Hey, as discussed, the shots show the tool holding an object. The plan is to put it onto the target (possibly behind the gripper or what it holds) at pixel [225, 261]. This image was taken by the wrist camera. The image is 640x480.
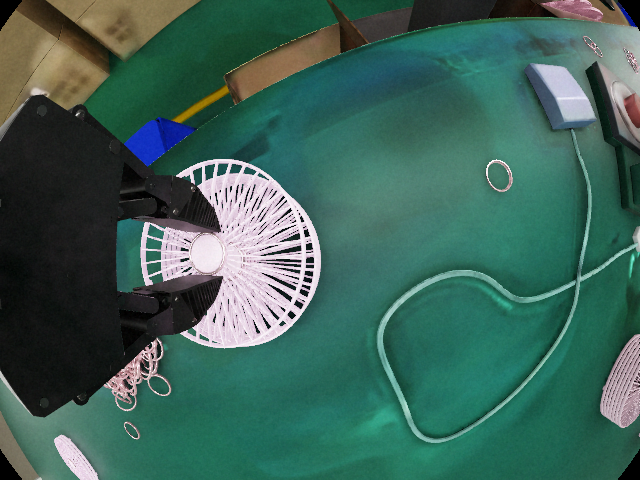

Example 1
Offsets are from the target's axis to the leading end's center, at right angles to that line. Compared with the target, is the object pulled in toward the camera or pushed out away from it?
Pushed out

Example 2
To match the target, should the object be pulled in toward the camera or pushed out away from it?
Pulled in

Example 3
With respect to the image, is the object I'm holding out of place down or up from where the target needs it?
up
